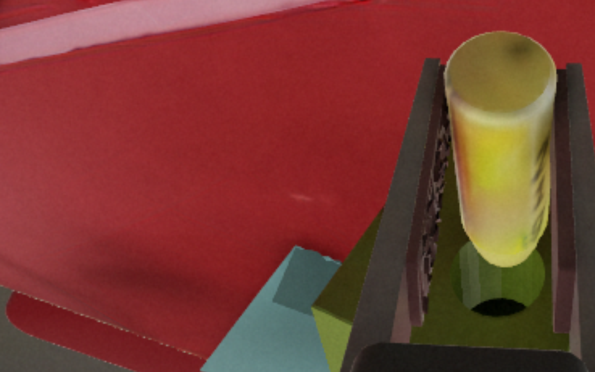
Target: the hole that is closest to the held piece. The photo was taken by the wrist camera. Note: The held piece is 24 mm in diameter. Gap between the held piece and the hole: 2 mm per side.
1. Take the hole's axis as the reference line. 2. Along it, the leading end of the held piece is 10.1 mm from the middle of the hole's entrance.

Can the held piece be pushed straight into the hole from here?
No. Swing the held piece's tail end 11 degrees farther from the camera, pivoting on its leading end. Shift the held piece 2.6 mm left and 4.5 mm closer to the camera. Then guide it straight in.
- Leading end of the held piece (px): [505, 238]
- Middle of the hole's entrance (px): [497, 272]
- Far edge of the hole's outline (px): [496, 232]
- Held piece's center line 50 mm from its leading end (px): [502, 149]
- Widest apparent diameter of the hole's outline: 95 px
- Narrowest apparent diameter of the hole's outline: 84 px
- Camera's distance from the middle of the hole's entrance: 24.0 cm
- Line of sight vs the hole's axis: 33 degrees
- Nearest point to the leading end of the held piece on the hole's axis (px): [496, 251]
